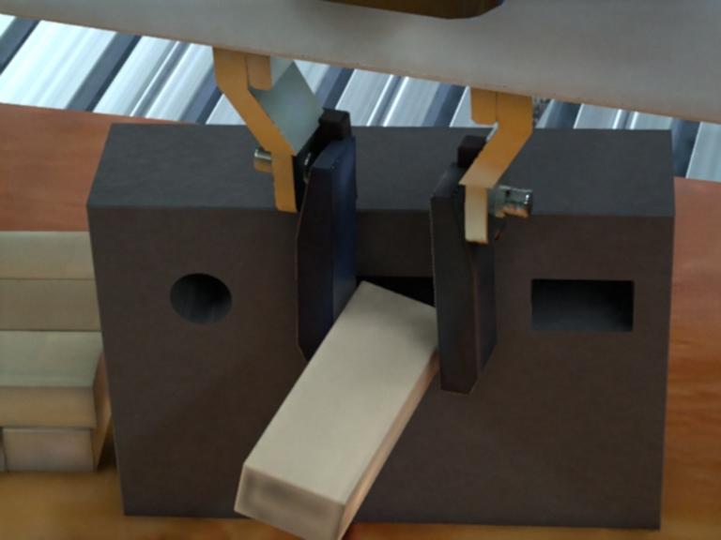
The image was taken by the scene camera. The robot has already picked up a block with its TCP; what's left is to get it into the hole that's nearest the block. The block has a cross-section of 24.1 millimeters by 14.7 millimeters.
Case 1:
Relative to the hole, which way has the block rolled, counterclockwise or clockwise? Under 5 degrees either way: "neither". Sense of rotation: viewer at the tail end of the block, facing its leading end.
Clockwise

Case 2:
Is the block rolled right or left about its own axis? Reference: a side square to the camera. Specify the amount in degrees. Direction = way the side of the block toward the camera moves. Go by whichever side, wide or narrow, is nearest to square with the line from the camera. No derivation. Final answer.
Left, 13 degrees

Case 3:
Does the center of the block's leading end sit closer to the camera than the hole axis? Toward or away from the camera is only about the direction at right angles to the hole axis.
Yes

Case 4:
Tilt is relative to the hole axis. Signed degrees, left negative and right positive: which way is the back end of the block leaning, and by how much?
-15°

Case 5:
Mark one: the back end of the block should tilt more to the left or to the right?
right

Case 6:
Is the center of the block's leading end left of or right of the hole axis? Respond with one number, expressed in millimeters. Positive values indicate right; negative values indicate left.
3.6

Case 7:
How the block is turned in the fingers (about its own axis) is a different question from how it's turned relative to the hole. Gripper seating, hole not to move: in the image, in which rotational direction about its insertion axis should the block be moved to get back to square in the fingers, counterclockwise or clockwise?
Counterclockwise

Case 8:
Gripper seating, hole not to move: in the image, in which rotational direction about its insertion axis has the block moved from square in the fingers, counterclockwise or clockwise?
Clockwise

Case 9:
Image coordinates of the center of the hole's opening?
(390, 302)

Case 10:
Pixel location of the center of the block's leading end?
(403, 320)

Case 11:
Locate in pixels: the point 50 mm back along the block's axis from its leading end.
(329, 440)

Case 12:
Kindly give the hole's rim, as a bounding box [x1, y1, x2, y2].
[338, 275, 441, 328]

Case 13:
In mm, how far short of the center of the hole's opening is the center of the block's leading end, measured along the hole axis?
8.5 mm

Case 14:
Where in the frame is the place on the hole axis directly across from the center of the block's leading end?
(387, 322)

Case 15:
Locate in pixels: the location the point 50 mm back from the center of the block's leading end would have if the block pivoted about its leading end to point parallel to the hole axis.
(388, 451)

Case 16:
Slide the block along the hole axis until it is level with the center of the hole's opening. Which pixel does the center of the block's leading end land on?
(405, 299)
